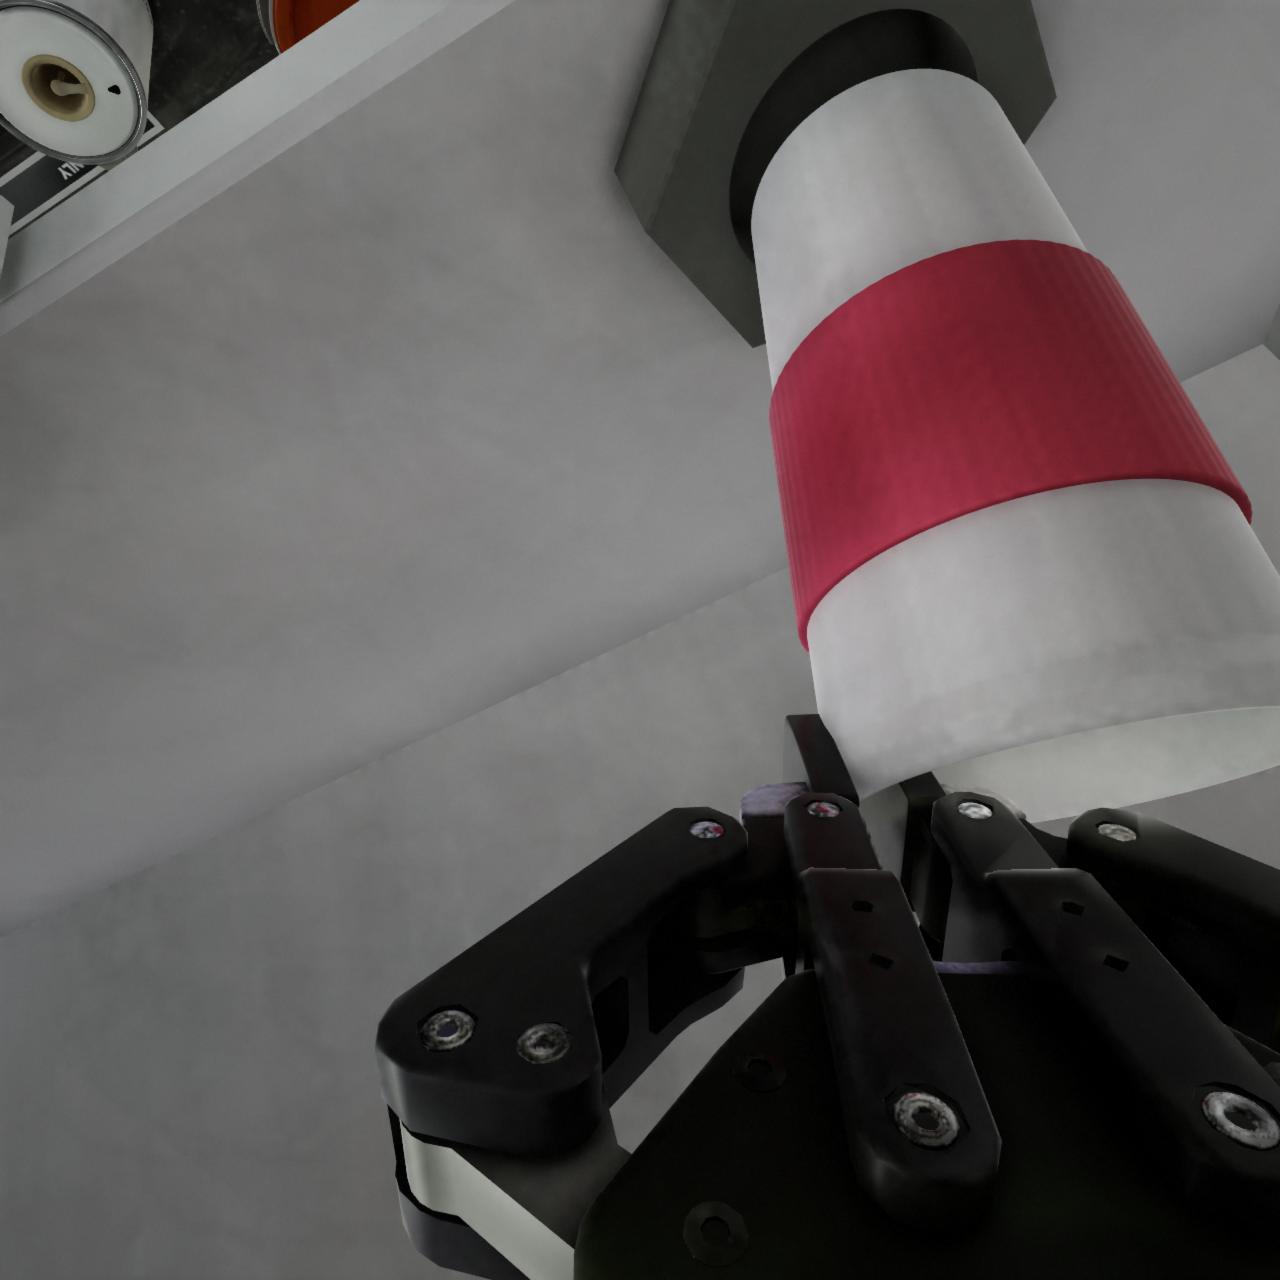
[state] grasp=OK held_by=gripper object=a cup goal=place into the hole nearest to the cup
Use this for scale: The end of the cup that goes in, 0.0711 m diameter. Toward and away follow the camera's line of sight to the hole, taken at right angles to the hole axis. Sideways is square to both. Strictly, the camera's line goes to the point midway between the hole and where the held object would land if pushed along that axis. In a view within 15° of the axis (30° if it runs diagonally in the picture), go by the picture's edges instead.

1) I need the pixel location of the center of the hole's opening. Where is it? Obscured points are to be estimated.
(852, 164)

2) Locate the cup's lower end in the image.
(875, 199)

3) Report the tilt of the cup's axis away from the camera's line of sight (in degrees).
42 deg

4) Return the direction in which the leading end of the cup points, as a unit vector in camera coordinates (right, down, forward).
[-0.11, -0.91, 0.41]

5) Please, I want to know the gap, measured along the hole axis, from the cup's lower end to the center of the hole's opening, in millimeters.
16 mm

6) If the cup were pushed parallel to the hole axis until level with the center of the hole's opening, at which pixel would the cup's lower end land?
(850, 168)

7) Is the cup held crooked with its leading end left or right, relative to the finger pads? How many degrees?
Left, 7 deg

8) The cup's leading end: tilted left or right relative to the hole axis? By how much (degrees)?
Right, 12 deg

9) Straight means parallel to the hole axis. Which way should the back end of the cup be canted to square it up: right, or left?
It should be canted right.

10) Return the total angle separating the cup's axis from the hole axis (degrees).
13 deg
